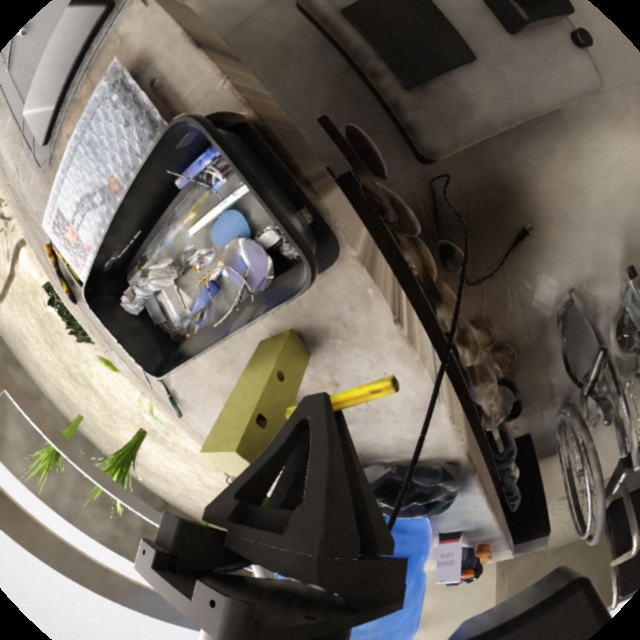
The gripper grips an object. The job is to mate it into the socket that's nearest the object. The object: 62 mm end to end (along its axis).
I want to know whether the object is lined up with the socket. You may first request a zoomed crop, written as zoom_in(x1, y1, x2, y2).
zoom_in(220, 350, 320, 450)
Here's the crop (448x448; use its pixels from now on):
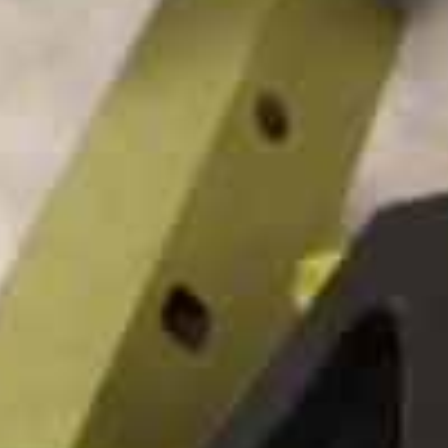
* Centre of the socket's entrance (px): (186, 318)
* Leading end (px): (310, 294)
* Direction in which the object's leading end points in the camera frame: [-0.81, 0.39, 0.44]
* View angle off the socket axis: 46°
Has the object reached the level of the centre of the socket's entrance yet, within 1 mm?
No
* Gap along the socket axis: 20.8 mm
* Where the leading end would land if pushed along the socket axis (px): (186, 315)
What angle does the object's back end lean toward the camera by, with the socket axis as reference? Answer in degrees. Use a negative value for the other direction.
+1
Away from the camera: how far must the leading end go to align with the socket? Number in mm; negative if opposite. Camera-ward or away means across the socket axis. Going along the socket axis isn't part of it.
-0.2
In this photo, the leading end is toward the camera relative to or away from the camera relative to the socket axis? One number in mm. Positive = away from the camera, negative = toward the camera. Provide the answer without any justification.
+0.2
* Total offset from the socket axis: 0.5 mm
